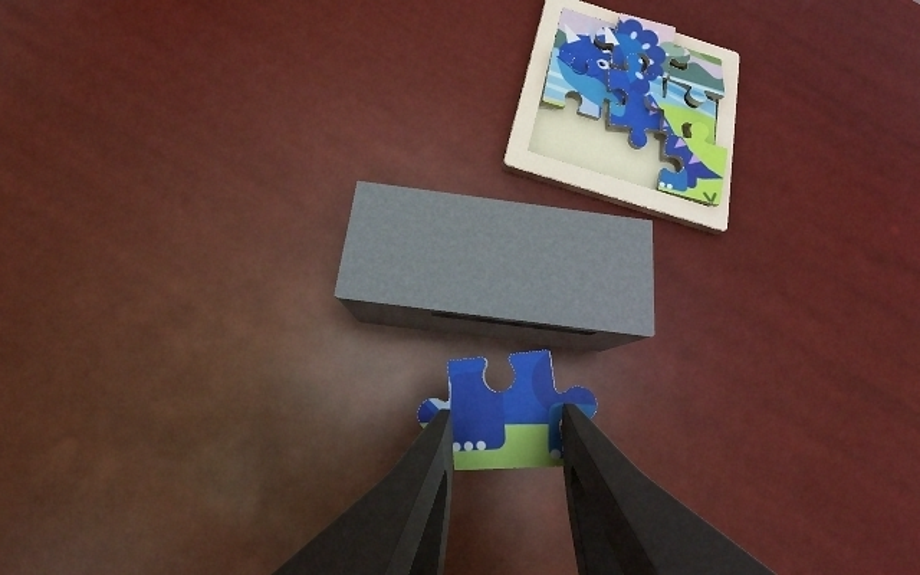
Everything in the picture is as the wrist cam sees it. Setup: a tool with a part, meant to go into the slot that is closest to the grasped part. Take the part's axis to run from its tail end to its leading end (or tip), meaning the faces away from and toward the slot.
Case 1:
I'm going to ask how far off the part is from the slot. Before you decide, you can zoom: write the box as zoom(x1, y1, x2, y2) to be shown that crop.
zoom(300, 185, 690, 575)
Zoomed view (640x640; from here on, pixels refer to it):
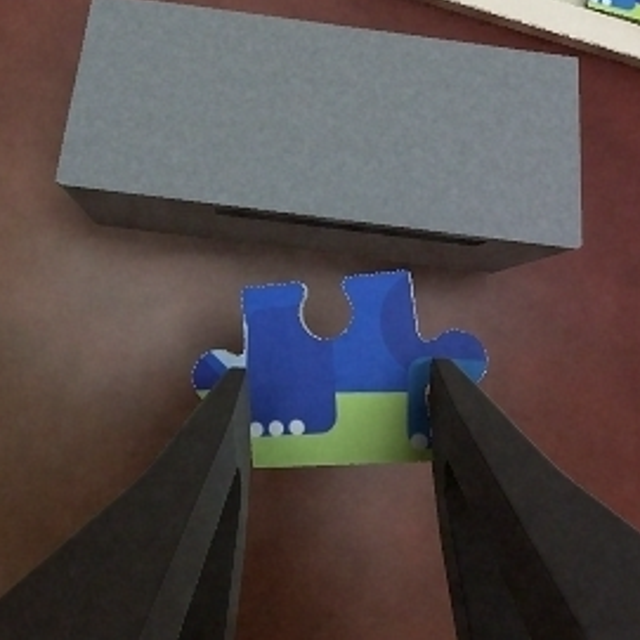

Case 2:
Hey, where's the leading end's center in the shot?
[323, 280]

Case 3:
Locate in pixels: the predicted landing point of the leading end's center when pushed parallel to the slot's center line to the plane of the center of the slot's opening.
[329, 210]

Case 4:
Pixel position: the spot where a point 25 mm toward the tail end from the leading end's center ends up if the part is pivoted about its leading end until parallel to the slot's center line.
[310, 434]

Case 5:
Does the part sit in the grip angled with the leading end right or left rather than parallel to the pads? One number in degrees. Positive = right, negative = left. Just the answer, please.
-5

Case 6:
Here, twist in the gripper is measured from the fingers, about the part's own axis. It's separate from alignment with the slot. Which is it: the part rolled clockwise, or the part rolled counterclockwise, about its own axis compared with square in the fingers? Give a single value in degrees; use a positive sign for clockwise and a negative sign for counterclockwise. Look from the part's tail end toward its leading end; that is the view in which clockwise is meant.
-12

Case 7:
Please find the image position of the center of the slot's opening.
[349, 227]

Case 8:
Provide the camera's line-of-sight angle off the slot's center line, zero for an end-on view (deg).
78°

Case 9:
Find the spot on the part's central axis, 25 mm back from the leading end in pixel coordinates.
[339, 435]

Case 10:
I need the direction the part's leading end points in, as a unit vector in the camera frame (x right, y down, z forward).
[-0.07, -0.95, 0.29]

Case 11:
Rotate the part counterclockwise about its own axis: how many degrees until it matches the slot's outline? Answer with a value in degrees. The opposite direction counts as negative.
-21

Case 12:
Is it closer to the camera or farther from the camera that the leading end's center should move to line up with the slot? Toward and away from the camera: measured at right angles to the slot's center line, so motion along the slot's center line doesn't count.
farther

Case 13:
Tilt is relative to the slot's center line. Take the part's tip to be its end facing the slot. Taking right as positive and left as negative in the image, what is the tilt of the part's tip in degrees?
-10°

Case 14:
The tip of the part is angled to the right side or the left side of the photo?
It is angled to the left side.
